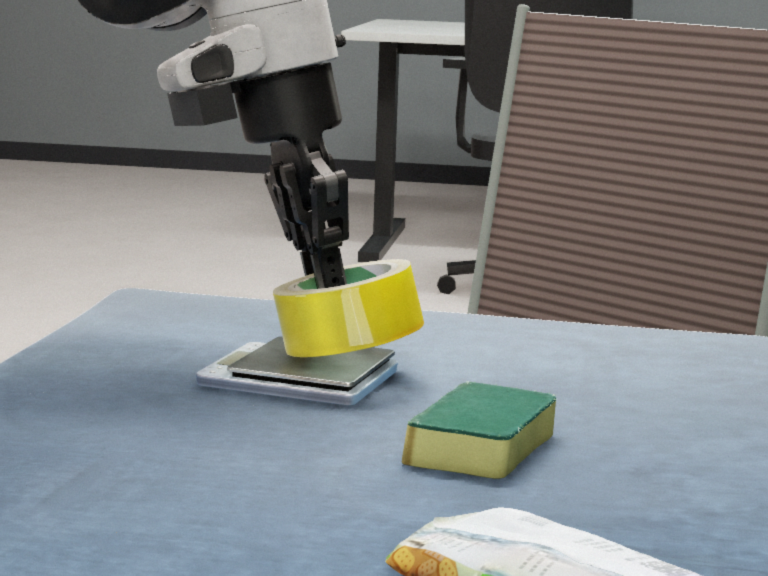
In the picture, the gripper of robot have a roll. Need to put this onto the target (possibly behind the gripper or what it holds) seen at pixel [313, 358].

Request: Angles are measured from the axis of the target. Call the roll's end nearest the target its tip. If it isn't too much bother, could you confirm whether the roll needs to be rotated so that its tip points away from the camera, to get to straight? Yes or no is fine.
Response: Yes
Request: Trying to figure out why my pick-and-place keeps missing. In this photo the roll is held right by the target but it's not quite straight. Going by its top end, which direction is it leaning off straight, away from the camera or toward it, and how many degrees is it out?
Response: Away from the camera, 3.8°
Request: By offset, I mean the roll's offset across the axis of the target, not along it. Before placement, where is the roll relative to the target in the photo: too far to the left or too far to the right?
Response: It's too far to the right.
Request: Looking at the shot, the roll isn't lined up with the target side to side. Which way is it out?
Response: Right
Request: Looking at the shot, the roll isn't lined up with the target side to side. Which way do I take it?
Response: Left
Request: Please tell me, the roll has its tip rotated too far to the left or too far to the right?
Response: Too far to the right.
